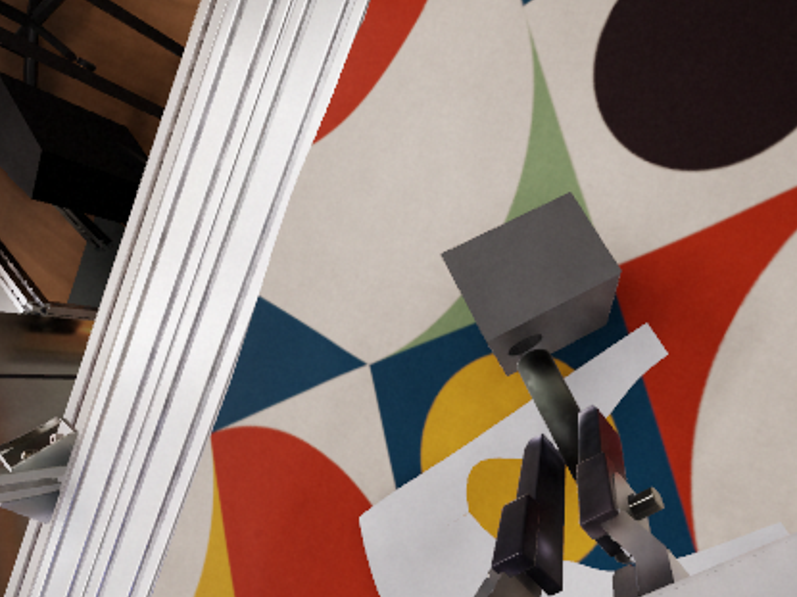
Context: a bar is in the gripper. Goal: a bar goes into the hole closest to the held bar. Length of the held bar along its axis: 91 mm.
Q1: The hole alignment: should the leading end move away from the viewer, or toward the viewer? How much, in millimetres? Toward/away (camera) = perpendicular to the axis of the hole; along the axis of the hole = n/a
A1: Unclear from this view: probably between 7 mm toward and 5 mm away. I'd look again from closer, or from another side.
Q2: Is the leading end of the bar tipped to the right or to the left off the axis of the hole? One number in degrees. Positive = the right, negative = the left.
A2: 1
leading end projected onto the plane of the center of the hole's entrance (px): (524, 344)
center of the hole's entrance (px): (525, 345)
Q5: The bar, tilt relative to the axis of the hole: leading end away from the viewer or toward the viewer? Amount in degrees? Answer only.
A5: 2° toward
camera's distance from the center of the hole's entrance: 17.9 cm
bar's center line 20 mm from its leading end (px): (550, 394)
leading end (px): (528, 352)
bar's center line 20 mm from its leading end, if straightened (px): (551, 393)
